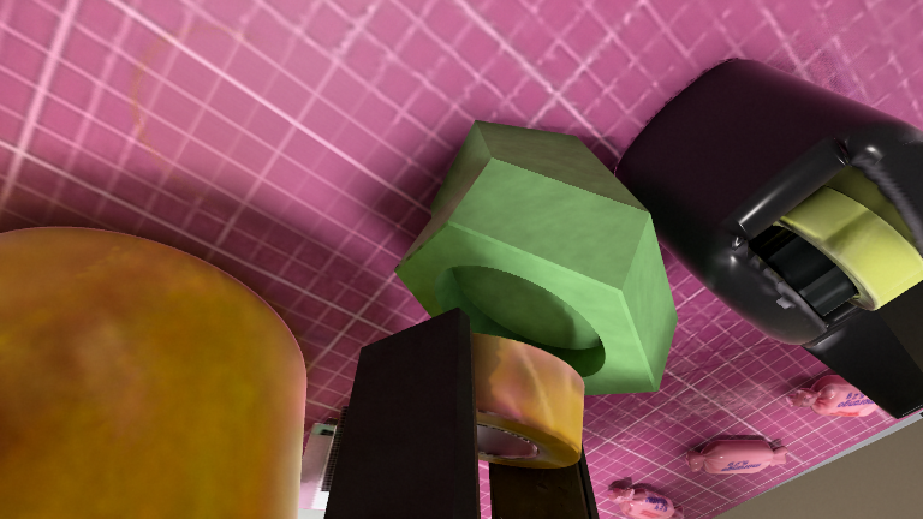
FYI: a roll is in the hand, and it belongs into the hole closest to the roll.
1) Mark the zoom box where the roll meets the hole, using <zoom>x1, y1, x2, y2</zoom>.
<zoom>340, 219, 640, 519</zoom>
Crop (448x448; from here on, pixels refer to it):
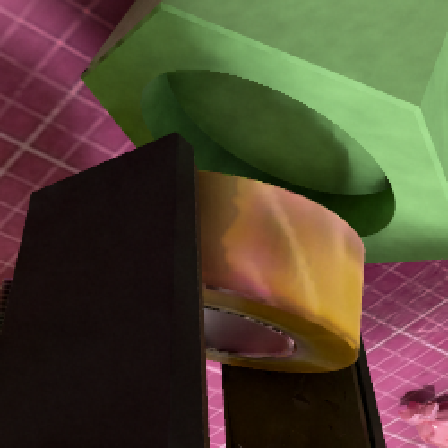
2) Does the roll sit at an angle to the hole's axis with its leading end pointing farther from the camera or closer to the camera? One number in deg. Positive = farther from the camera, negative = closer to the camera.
2
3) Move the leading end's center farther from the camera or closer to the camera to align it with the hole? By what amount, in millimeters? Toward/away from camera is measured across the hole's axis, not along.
Closer, 4.5 mm
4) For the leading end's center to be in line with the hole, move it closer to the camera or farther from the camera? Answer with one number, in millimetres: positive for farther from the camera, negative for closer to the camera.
-4.5
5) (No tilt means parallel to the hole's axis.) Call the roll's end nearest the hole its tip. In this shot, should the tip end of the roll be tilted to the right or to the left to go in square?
It should be tilted to the right.
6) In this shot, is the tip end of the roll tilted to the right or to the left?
It's tilted to the left.
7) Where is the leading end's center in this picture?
(225, 231)
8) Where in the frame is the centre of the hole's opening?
(258, 161)
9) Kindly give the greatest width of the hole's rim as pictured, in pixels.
280 px
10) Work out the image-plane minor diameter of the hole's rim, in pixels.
122 px
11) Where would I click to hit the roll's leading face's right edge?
(356, 264)
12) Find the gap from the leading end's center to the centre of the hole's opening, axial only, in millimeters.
12.2 mm
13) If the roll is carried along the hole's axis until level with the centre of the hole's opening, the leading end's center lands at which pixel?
(254, 172)
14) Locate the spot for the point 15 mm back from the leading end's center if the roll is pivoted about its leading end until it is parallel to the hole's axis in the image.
(183, 315)
